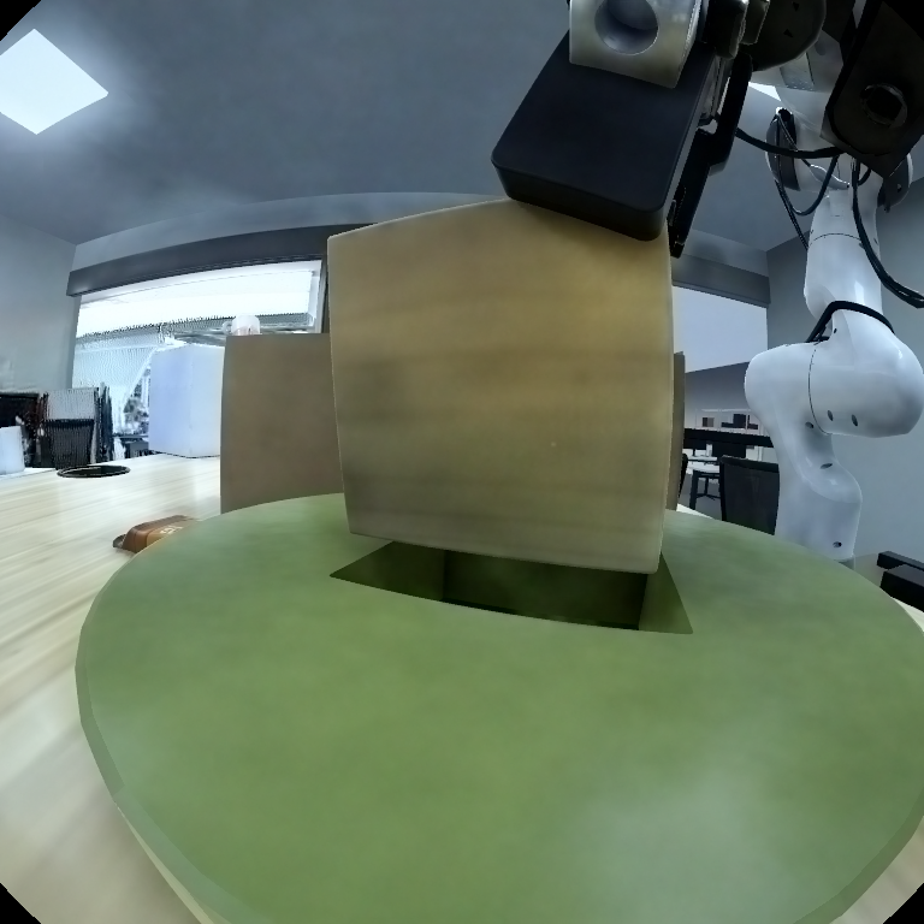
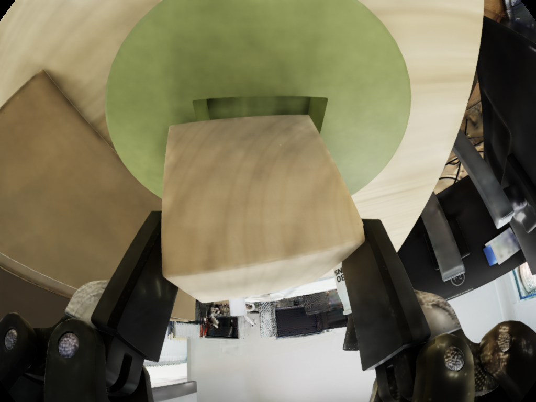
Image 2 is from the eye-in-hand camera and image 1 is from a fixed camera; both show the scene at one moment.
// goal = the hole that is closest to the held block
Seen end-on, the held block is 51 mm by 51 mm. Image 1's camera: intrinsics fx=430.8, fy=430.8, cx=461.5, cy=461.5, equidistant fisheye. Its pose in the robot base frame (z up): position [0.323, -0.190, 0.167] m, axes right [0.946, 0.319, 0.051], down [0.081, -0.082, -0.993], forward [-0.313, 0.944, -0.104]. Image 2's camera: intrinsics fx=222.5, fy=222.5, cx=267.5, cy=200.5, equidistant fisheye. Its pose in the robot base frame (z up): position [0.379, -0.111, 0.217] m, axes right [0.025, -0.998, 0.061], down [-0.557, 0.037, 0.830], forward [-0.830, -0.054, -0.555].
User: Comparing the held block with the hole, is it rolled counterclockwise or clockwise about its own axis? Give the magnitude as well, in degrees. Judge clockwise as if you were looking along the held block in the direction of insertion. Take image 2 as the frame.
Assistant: 4 degrees clockwise

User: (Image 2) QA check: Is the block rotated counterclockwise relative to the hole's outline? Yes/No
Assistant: No

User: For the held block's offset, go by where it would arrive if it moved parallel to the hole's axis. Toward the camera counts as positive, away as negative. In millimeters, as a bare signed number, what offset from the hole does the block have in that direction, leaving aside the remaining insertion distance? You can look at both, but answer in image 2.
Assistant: -3

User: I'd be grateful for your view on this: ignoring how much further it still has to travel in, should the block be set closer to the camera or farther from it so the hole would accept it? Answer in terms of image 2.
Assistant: closer

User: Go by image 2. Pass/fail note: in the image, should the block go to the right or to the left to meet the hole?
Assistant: To the right

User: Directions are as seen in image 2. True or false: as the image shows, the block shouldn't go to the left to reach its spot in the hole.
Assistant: True

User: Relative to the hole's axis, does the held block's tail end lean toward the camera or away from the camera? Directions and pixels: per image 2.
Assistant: away

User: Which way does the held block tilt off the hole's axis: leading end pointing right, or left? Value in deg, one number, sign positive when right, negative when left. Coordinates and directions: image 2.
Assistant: -9

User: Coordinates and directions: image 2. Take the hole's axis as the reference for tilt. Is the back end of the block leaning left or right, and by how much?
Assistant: Right, 9°

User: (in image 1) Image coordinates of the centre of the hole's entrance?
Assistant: [529, 554]

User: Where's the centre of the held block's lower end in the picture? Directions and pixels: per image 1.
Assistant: [527, 502]

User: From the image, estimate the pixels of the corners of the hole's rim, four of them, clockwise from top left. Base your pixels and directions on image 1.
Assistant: [326, 575], [447, 512], [653, 534], [694, 634]

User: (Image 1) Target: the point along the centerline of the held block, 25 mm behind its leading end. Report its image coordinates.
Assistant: [526, 377]

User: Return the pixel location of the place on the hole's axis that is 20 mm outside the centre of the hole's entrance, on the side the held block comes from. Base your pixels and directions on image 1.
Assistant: [538, 446]

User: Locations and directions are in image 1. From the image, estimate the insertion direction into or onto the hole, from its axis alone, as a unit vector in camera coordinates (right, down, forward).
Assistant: [-0.05, 0.99, 0.10]

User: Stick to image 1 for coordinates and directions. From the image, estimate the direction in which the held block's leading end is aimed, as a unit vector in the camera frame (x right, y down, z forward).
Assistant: [0.04, 0.97, 0.24]

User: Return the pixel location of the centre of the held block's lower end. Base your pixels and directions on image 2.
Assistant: [240, 164]

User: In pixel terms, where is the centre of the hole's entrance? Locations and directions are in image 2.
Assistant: [260, 146]

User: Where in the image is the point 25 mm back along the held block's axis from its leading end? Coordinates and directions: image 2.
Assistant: [250, 214]

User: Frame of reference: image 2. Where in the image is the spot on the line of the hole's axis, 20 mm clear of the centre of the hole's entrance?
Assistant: [262, 181]

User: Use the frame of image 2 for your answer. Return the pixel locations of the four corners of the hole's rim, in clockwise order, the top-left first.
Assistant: [191, 100], [328, 97], [308, 181], [212, 184]

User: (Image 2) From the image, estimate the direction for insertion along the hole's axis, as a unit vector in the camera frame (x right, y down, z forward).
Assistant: [-0.06, -0.83, 0.56]

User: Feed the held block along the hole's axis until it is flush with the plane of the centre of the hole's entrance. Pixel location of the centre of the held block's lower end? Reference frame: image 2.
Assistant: [240, 151]

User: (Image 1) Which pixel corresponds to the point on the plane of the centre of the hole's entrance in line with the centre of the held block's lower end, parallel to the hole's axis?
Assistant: [524, 540]

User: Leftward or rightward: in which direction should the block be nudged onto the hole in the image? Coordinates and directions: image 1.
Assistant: Rightward

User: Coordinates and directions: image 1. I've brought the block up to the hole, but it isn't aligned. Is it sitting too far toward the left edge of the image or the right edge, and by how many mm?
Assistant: The left edge, 1 mm

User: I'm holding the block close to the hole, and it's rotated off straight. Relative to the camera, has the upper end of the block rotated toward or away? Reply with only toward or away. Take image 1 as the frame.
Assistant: toward

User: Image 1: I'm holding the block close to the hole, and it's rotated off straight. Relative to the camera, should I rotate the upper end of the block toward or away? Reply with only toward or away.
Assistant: away
